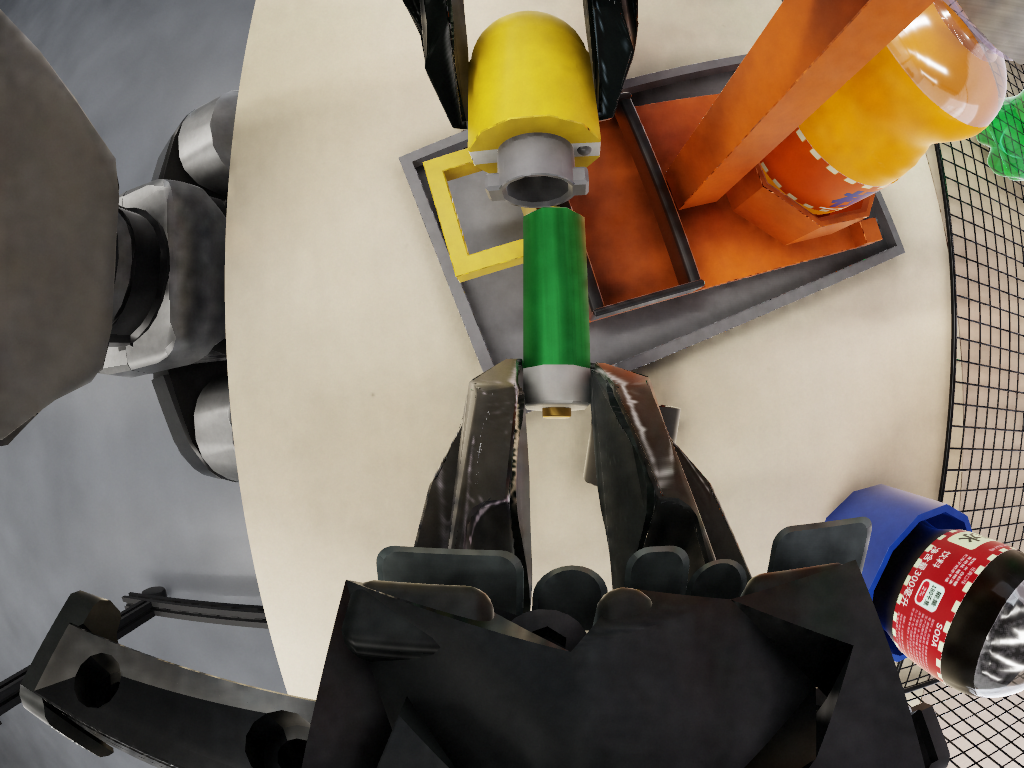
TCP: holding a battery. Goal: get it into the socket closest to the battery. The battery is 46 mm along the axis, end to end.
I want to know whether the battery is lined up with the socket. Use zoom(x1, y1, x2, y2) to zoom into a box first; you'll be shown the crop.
zoom(360, 90, 780, 510)
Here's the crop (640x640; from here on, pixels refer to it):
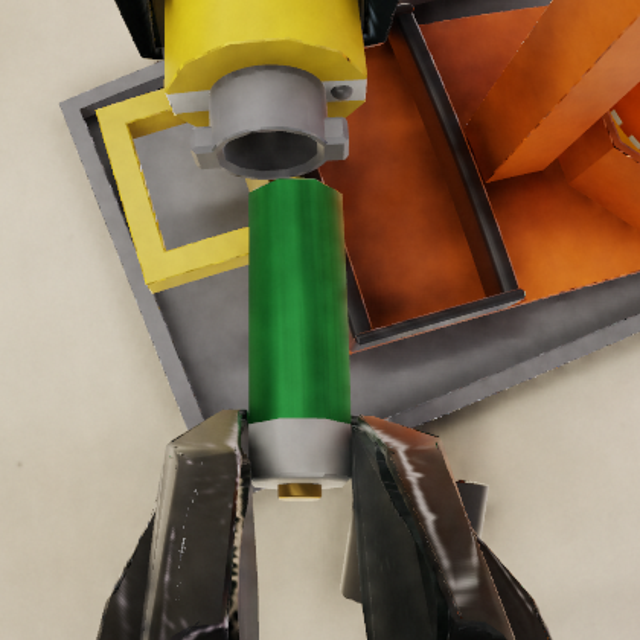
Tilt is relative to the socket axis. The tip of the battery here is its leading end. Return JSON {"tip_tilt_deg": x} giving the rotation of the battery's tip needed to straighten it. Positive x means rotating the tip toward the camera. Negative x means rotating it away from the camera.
{"tip_tilt_deg": 5}
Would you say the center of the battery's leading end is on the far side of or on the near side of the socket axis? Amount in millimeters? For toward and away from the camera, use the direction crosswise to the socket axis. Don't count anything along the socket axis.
7 mm to the near side
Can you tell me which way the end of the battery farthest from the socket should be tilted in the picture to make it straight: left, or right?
Right
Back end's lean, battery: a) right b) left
b
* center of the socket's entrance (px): [270, 156]
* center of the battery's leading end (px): [294, 197]
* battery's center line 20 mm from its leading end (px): [297, 319]
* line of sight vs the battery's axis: 62°
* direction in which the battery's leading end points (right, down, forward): [0.01, -0.99, 0.16]
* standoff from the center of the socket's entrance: 11 mm
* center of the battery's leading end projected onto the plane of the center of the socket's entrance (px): [290, 137]
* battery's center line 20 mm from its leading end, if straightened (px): [301, 322]
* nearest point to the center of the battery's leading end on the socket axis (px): [273, 214]
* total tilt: 5°
